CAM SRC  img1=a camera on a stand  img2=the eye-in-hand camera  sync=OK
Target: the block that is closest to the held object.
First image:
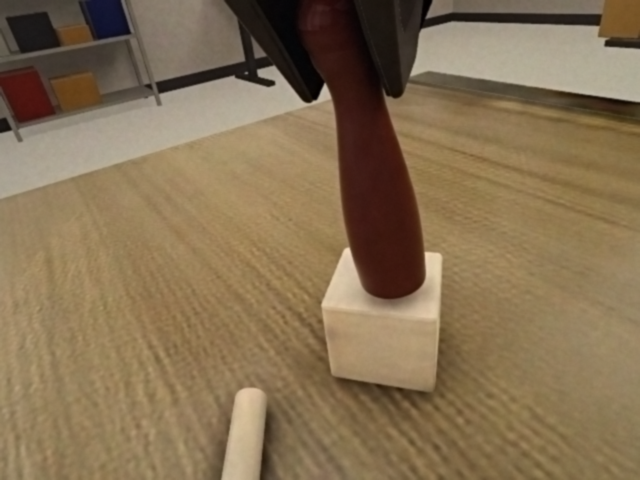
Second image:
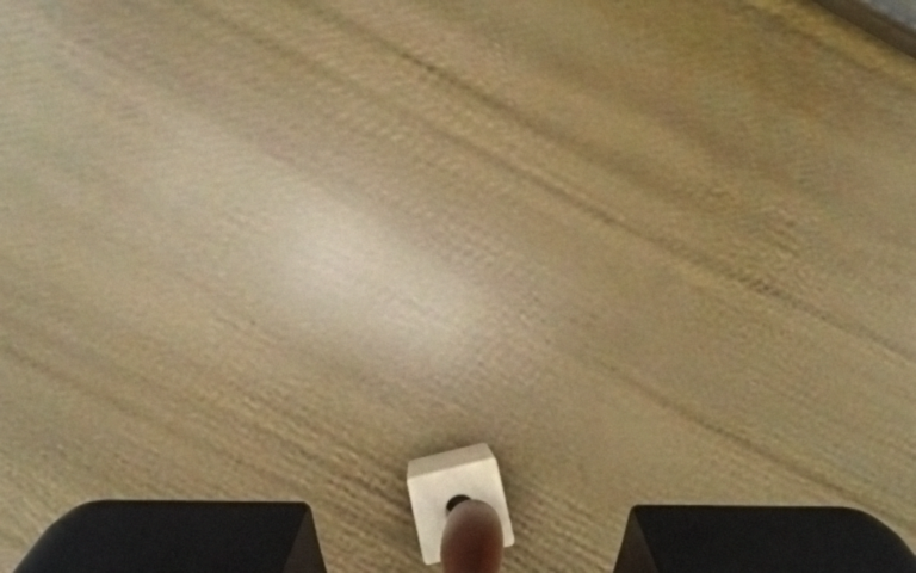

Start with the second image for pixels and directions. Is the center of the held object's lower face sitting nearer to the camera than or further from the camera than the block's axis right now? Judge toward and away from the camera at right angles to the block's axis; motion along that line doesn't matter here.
Further
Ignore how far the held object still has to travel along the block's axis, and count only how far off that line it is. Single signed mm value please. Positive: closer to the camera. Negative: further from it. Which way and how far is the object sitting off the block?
-4
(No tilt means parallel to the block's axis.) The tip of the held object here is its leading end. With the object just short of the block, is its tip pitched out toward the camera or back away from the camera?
Out toward the camera
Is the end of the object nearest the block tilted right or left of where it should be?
right
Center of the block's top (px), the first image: (384, 277)
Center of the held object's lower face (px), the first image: (392, 278)
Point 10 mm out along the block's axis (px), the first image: (383, 247)
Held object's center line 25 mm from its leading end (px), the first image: (379, 196)
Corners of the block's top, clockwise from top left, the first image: (344, 245), (443, 251), (436, 318), (319, 306)
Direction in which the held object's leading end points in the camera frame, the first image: [0.22, 0.82, 0.53]
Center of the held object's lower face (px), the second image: (473, 525)
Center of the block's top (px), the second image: (460, 511)
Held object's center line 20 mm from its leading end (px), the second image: (473, 551)
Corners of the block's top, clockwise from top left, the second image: (405, 478), (496, 456), (515, 545), (425, 568)
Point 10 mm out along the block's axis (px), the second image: (463, 521)
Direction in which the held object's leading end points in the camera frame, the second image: [0.03, 0.01, 1.00]
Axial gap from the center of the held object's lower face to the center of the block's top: 3 mm
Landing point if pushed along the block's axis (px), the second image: (472, 522)
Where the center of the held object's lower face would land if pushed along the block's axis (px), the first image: (393, 287)
